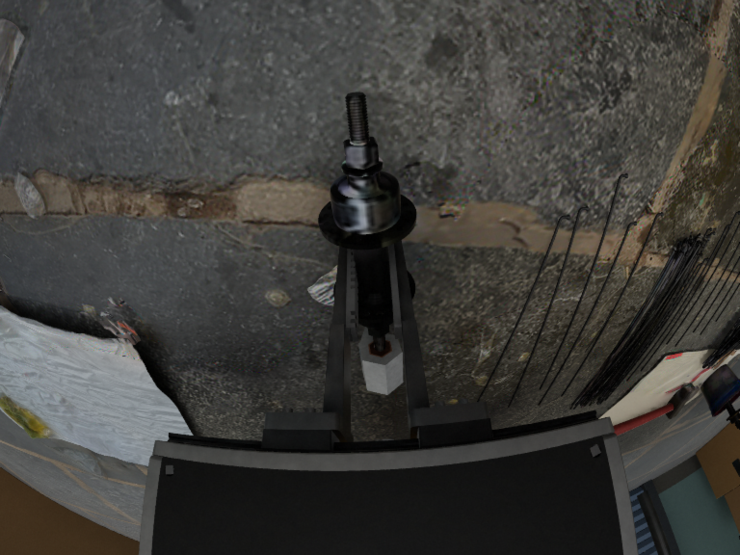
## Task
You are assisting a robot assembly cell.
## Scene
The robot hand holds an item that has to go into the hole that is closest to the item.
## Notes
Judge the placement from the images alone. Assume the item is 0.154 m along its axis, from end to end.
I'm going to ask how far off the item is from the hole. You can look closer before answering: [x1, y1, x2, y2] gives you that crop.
[310, 280, 430, 400]
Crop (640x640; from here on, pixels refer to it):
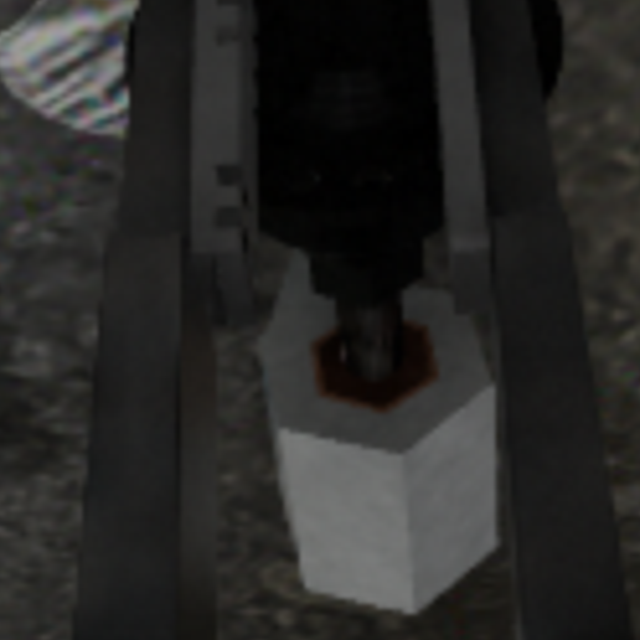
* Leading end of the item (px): [373, 357]
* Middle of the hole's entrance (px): [373, 360]
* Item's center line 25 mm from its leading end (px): [361, 229]
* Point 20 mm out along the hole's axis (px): [363, 251]
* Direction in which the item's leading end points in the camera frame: [0.08, 0.71, 0.70]
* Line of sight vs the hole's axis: 39.5 degrees
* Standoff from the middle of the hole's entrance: 6.7 mm
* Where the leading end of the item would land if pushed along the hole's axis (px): [377, 392]

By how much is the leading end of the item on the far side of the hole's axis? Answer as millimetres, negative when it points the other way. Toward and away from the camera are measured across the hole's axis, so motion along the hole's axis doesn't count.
-5.1

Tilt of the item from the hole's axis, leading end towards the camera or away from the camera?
Away
